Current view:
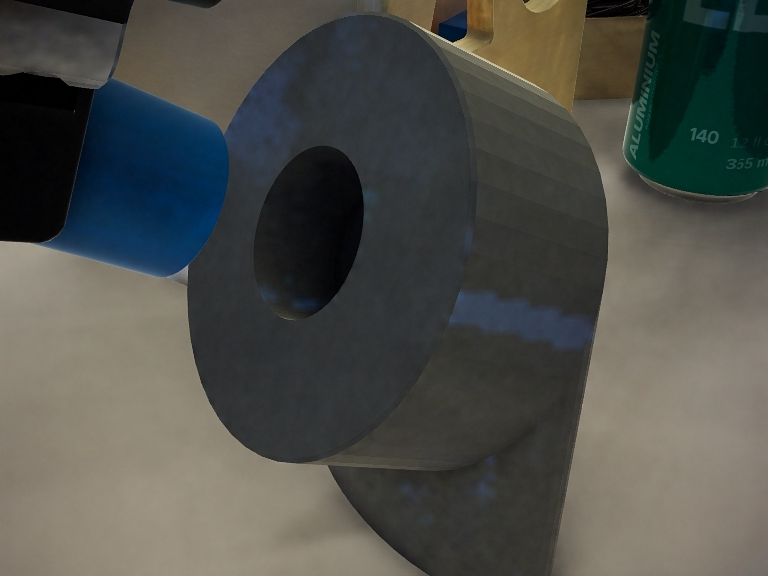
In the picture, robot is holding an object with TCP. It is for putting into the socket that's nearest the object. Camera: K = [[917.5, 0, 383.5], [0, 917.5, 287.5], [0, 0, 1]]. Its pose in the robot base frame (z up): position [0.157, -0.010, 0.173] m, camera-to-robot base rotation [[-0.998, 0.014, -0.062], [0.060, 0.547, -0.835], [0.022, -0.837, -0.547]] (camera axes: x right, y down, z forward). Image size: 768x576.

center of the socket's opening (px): (304, 232)
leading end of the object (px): (180, 197)
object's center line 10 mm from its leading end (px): (129, 179)
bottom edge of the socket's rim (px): (282, 317)
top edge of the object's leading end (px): (205, 118)
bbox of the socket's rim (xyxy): [253, 146, 363, 320]
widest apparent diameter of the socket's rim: 178 px
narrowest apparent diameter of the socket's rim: 103 px
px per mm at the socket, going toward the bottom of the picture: 5.1
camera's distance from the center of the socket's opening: 18.2 cm
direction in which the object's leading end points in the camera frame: [0.70, 0.23, 0.68]
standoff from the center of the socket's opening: 29 mm
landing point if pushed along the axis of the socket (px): (309, 231)
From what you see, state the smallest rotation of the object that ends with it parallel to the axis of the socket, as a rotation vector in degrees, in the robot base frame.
[-2, 4, 0]
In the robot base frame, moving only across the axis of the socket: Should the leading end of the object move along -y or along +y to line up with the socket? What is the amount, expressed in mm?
-y, 1 mm
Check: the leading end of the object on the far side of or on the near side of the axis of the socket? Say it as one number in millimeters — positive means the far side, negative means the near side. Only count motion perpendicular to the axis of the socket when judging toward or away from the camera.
-1
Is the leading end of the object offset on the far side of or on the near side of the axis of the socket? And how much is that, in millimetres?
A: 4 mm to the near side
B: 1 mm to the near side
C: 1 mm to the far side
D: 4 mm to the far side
B
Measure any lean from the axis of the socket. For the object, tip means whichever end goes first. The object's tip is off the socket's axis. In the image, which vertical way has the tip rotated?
Down
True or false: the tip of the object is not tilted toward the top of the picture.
True
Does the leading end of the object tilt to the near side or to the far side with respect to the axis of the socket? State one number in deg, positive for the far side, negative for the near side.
1
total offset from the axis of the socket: 2 mm
